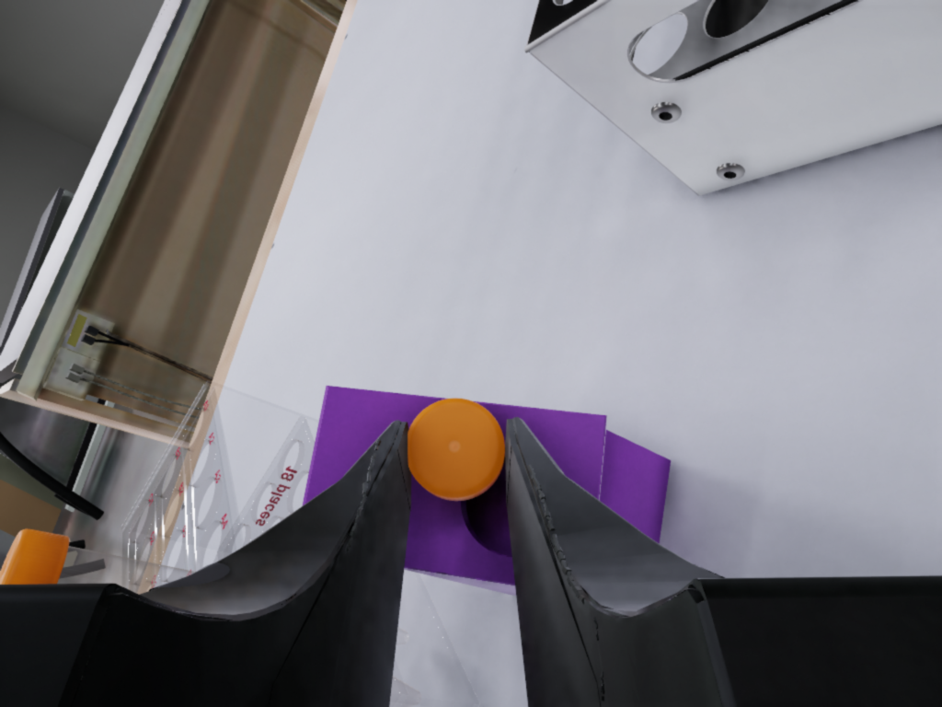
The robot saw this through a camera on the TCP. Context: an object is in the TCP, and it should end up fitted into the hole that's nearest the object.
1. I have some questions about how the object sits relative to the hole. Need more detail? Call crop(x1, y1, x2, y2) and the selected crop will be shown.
crop(340, 300, 710, 670)
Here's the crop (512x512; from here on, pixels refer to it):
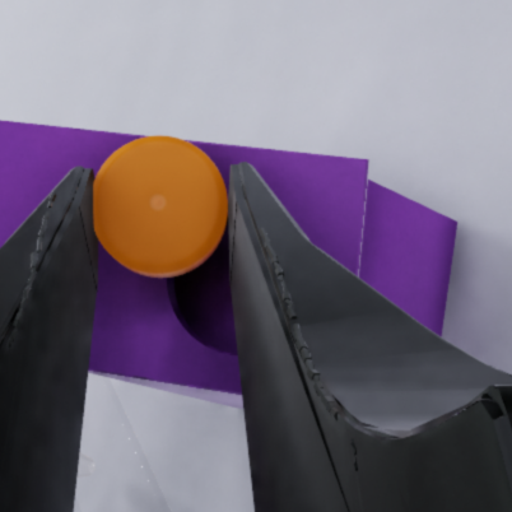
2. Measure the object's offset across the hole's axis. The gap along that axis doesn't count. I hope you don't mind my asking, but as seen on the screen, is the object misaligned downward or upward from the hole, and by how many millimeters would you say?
Upward, 10.4 mm
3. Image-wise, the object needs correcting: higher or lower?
Lower
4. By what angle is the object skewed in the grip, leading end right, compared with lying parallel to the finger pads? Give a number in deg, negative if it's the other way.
1
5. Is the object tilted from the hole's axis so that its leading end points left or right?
Left
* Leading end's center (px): (161, 210)
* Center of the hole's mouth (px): (240, 277)
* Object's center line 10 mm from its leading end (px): (158, 203)
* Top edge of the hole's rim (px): (239, 202)
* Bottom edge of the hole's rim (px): (241, 355)
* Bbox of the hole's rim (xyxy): [166, 202, 315, 355]
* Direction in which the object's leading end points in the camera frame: [0.03, 0.25, 0.97]
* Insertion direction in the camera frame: [0.18, 0.27, 0.95]
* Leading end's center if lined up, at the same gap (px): (238, 275)
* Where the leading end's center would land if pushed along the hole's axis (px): (165, 213)
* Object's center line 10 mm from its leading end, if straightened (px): (148, 201)
